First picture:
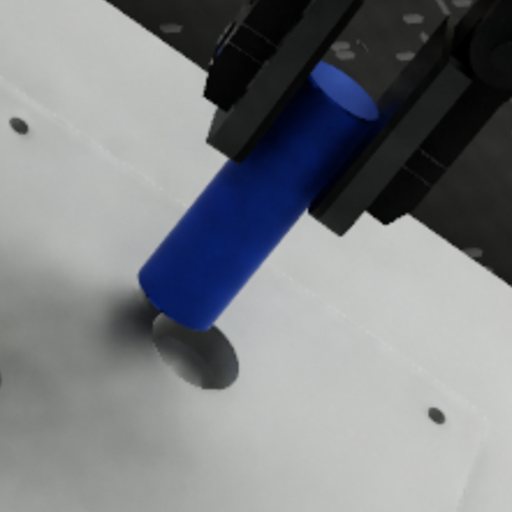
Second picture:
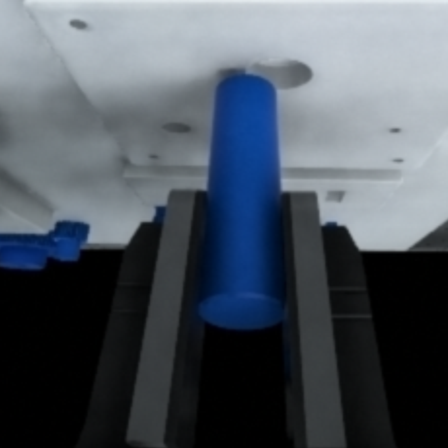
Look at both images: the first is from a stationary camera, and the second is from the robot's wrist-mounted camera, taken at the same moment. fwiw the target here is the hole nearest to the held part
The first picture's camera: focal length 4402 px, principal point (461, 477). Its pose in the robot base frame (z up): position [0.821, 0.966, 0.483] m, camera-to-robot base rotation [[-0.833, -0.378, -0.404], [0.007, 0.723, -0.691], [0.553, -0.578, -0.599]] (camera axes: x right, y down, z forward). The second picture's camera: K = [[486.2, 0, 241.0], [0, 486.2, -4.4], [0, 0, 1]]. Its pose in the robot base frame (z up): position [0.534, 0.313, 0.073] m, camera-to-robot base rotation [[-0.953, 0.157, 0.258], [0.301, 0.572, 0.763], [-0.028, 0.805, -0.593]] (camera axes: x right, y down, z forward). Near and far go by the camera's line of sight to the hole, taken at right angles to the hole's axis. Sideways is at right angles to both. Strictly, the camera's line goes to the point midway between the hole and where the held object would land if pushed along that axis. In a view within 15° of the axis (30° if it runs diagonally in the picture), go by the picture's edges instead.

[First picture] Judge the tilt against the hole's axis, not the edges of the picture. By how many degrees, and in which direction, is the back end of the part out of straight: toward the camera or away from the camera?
15°, away from the camera
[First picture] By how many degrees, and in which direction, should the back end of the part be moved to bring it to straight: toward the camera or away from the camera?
15°, toward the camera
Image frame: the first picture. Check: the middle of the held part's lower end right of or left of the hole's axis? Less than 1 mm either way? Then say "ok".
left
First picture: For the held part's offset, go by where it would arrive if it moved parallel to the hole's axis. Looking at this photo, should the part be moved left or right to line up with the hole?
It should be moved right.
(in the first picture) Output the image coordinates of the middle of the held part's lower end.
(173, 300)
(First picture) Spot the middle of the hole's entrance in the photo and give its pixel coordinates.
(196, 349)
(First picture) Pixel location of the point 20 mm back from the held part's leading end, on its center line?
(241, 216)
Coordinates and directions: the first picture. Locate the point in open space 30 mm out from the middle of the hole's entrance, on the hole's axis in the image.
(288, 243)
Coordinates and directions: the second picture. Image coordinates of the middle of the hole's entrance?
(278, 75)
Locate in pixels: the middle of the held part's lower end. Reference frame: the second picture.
(245, 94)
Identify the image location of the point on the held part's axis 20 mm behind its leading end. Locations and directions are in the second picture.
(244, 164)
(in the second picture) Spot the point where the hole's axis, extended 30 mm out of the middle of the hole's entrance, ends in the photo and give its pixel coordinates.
(281, 197)
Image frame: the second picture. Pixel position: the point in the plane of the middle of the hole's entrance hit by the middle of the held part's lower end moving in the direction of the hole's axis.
(246, 74)
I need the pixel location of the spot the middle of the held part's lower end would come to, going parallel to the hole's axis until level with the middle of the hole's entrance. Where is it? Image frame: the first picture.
(156, 320)
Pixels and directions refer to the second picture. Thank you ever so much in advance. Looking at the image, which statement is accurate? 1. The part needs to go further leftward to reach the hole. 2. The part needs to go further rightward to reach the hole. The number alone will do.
2
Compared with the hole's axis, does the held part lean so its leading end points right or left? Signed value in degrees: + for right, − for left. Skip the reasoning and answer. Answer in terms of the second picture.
-1
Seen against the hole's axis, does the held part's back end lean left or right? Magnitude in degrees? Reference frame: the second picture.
right, 1°
